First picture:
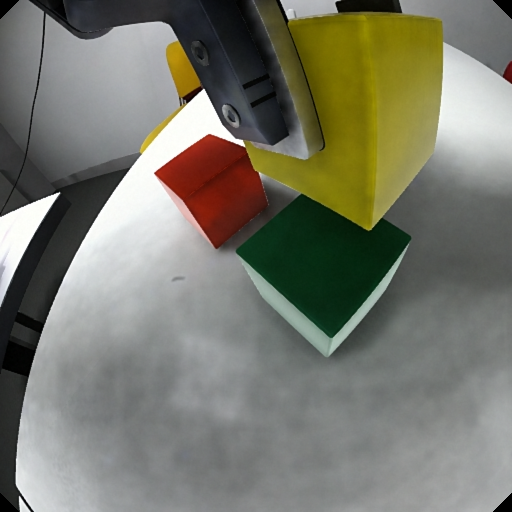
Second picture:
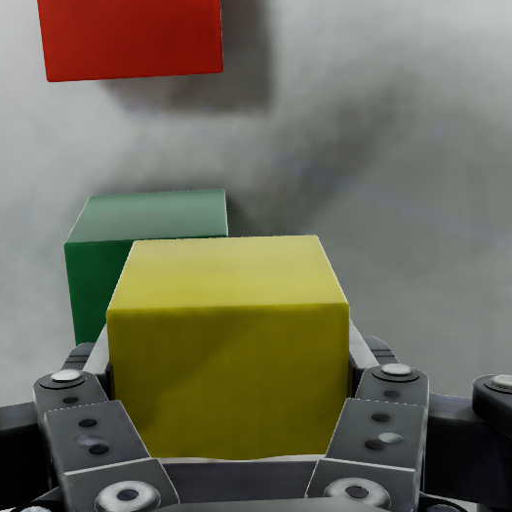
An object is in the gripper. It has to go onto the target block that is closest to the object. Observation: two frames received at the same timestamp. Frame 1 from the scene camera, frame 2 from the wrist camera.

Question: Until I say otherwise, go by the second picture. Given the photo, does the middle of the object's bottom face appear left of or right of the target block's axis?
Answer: right

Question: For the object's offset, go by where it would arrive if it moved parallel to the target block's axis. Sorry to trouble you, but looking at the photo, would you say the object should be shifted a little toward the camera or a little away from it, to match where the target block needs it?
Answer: away

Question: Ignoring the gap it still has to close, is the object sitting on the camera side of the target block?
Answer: Yes

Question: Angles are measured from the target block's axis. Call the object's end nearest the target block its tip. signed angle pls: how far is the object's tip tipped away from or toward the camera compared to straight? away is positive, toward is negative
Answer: +4°

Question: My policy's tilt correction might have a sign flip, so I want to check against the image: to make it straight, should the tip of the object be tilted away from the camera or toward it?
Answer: The tip should be tilted toward the camera.
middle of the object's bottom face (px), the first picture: [347, 157]
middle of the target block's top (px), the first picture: [324, 242]
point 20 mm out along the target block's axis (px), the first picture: [323, 204]
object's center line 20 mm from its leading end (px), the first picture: [342, 105]
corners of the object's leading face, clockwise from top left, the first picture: [253, 171], [332, 117], [434, 152], [369, 233]
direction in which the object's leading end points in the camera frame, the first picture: [0.29, 0.55, 0.78]
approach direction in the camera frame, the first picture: [0.24, 0.52, 0.82]
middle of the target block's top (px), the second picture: [151, 315]
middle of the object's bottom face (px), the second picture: [227, 322]
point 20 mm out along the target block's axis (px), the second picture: [146, 347]
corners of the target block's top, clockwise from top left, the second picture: [61, 243], [228, 234], [236, 382], [80, 389]
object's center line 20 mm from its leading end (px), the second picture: [228, 355]
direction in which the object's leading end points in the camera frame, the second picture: [0.01, -0.24, 0.97]
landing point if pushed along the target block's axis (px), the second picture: [226, 290]
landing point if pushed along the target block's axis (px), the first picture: [346, 198]
